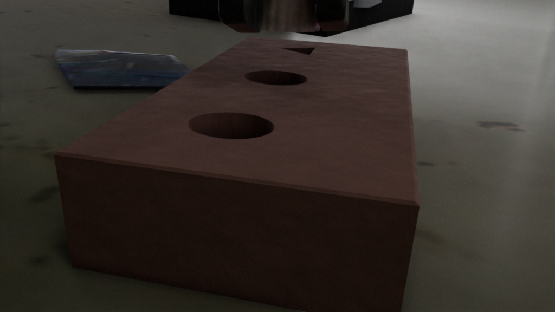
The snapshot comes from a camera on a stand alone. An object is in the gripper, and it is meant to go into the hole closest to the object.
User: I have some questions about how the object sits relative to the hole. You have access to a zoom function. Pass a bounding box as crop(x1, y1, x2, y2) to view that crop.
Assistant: crop(220, 0, 380, 160)
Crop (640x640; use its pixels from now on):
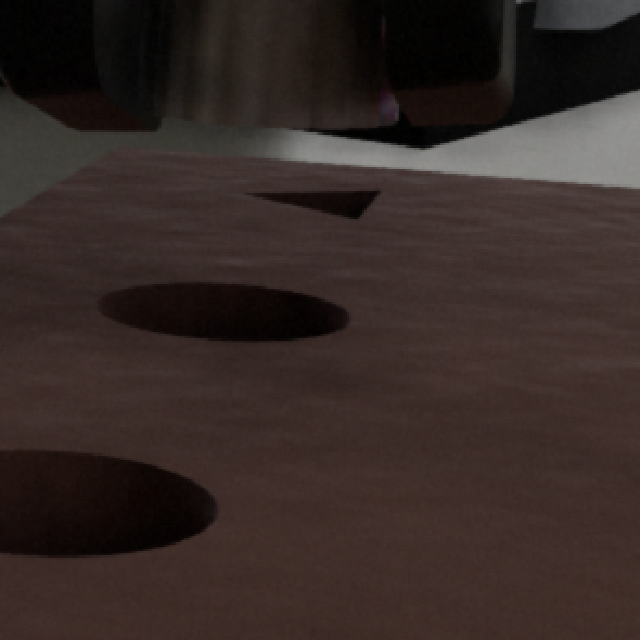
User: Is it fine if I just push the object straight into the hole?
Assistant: Not yet. Tilt the object's tail end 2° toward the camera, pivoting on its bottom. Shift the object 2.5 mm left and 10.5 mm away from the camera. Then slide it straight in.
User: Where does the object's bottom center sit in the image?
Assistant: [265, 113]
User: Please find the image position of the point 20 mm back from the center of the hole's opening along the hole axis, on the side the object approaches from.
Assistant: [232, 50]
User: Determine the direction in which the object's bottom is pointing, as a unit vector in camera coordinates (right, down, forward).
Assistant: [-0.04, 0.93, 0.37]
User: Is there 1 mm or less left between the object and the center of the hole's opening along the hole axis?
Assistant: no
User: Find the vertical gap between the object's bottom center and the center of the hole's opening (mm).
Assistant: 17.1 mm
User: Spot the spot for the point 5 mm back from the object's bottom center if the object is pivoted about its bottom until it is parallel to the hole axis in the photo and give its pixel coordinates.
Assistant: [268, 40]
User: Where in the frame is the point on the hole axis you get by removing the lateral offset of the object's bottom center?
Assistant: [231, 89]
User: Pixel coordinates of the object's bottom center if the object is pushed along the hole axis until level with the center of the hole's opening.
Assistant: [254, 348]
